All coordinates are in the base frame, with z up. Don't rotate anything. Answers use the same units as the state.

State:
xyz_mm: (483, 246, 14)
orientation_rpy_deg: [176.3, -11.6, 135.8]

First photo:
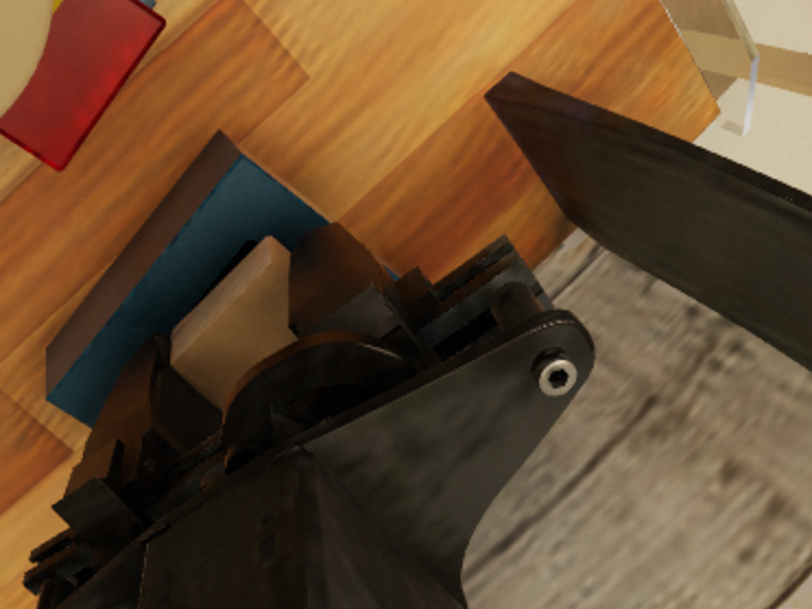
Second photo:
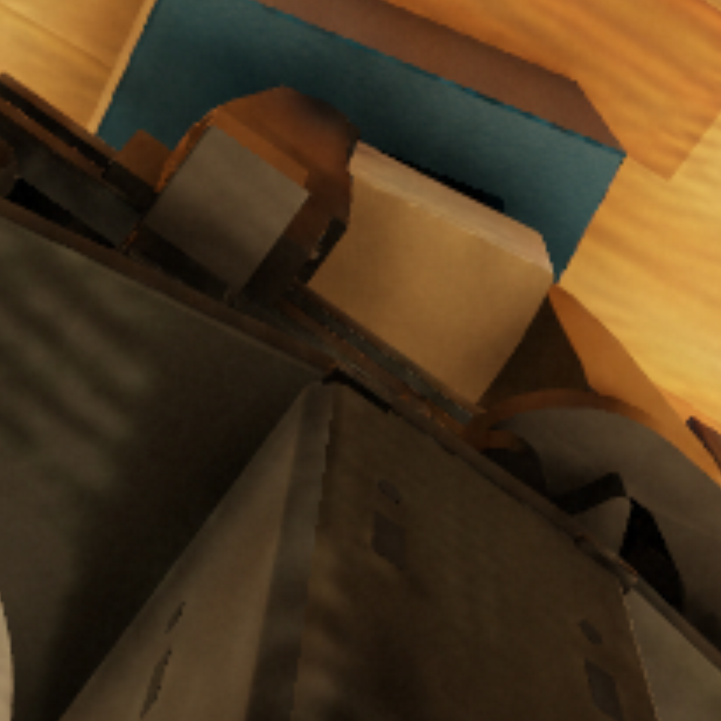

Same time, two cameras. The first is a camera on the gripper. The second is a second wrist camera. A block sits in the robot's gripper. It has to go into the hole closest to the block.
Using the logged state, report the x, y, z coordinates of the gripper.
(483, 246, 14)
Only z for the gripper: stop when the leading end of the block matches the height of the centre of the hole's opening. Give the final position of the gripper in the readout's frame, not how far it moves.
(483, 246, 9)
